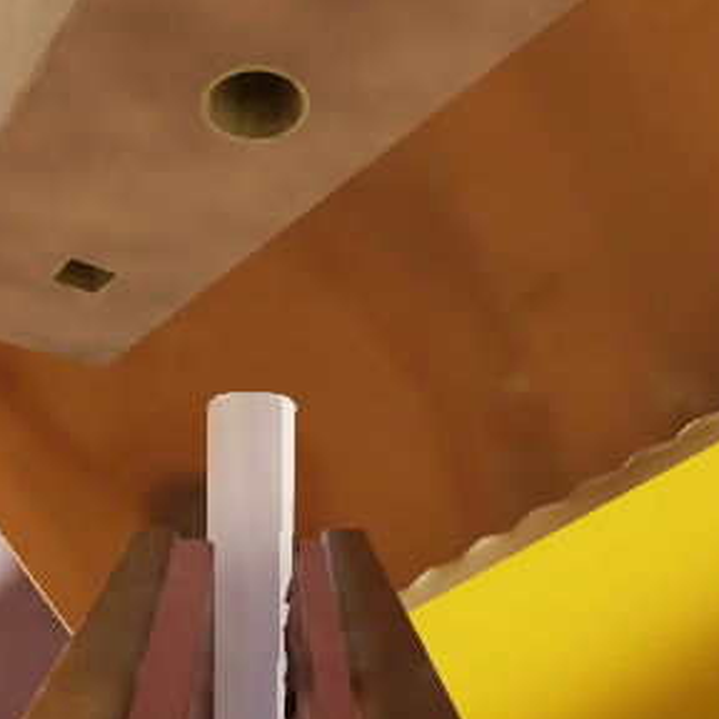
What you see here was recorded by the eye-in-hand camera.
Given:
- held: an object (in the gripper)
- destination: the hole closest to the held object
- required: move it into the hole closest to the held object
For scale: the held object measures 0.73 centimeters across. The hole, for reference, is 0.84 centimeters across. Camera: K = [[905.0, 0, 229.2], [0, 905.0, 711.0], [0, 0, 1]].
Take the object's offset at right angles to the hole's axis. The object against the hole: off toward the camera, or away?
toward the camera

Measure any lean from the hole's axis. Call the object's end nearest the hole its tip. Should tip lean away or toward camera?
away
